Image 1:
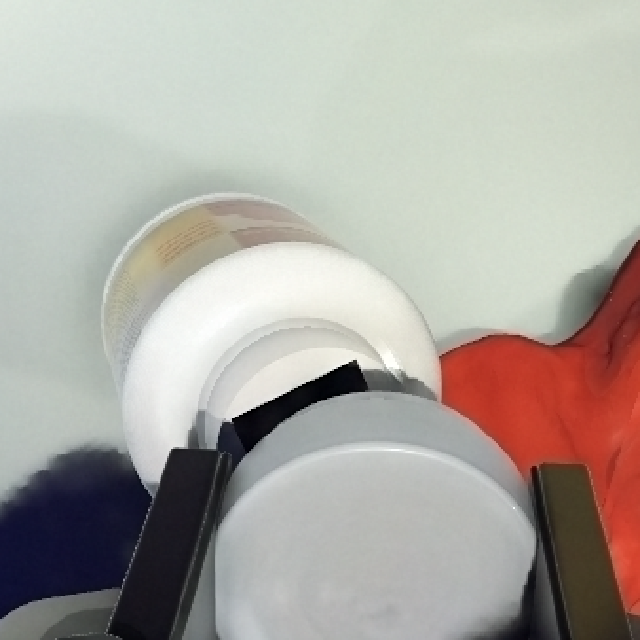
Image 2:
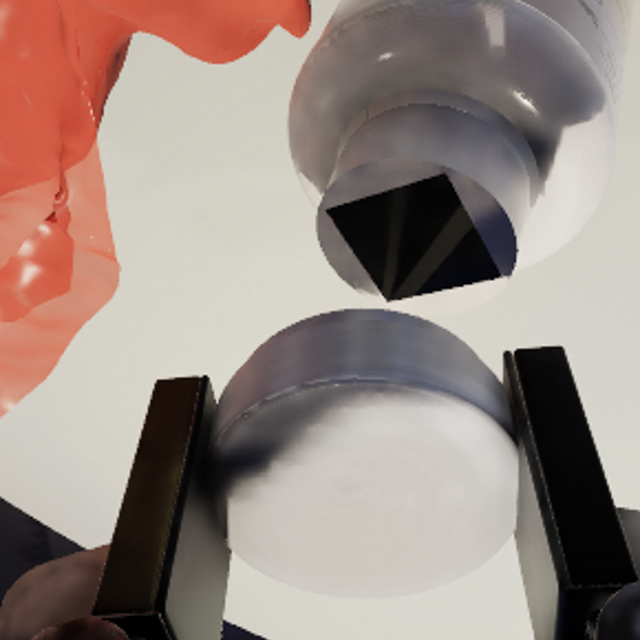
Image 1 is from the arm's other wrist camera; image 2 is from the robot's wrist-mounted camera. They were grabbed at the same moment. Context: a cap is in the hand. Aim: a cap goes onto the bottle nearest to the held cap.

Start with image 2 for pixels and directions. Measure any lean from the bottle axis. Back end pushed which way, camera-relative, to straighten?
Away from the camera.

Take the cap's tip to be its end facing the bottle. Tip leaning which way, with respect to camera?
Away from the camera.

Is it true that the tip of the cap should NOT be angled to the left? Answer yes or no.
yes

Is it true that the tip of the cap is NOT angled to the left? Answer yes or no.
no

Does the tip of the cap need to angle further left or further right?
Further right

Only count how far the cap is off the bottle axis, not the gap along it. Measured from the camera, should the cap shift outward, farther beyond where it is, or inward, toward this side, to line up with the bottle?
Inward

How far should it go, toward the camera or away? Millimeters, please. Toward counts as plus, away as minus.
+2.2 mm

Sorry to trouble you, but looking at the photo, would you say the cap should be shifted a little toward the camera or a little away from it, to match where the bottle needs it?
toward

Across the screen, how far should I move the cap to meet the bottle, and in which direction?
0.9 mm to the left

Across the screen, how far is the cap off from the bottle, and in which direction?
0.9 mm to the right

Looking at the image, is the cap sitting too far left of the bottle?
No
